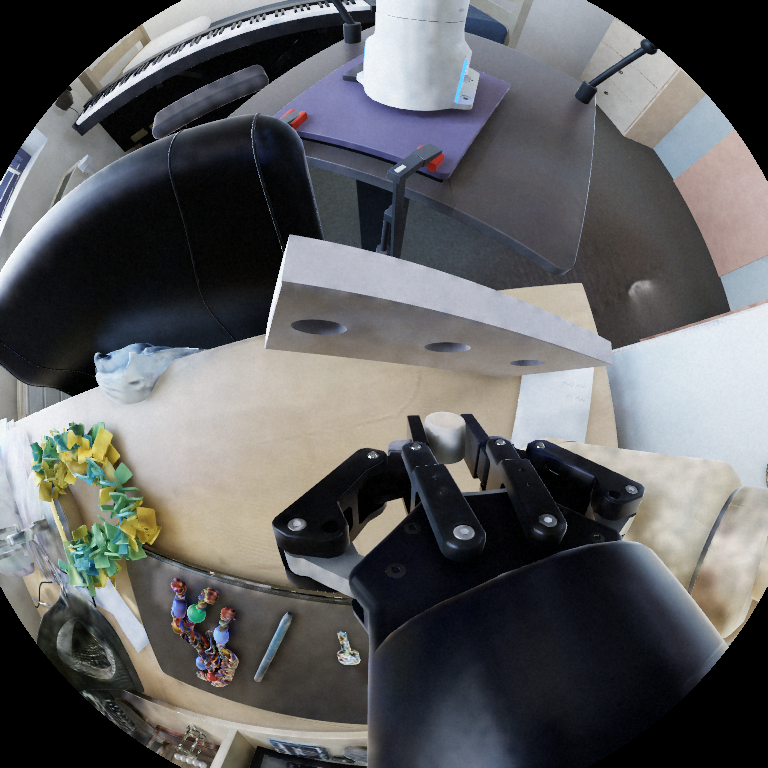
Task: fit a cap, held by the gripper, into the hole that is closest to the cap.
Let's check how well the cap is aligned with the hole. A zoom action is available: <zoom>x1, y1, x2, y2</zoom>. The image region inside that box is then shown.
<zoom>340, 280, 540, 480</zoom>
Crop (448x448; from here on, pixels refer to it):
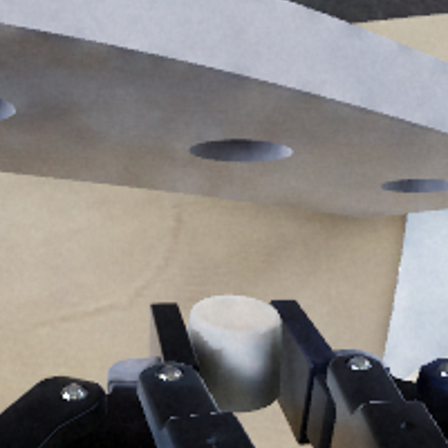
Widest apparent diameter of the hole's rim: 104 px
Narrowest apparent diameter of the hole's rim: 23 px

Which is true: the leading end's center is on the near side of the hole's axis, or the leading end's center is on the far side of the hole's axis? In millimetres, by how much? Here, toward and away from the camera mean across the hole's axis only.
Unclear from this view: somewhere between 4.0 mm to the near side and 7.0 mm to the far side. A closer look or another angle would help.
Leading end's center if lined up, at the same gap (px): (236, 311)
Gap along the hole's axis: 38.6 mm
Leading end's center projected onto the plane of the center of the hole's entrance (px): (240, 151)
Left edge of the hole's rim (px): (188, 151)
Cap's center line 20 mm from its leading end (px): (228, 383)
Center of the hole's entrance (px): (240, 151)
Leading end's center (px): (236, 311)

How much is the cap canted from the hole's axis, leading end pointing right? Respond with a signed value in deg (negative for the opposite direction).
3

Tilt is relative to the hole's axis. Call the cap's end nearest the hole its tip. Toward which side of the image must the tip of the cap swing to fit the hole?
Left

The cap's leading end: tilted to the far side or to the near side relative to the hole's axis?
Near side
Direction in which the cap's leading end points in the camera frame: [0.02, -0.95, -0.31]
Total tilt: 23°
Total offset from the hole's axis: 0.2 mm
